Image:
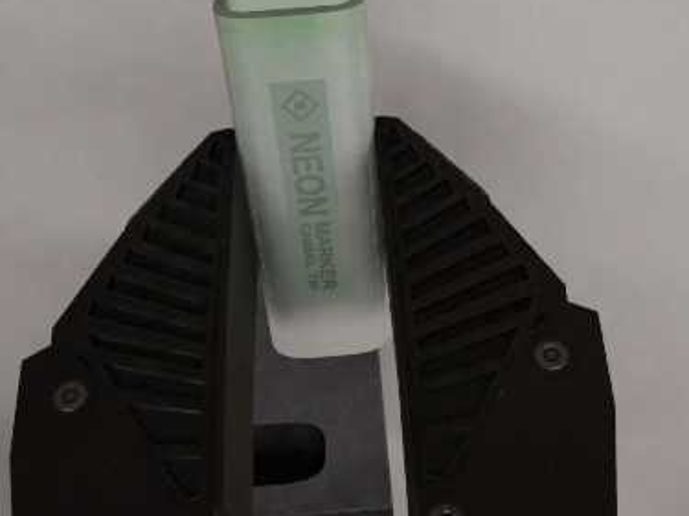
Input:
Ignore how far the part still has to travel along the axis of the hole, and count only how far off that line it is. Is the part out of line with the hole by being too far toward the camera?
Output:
No
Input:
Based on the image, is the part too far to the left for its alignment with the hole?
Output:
No
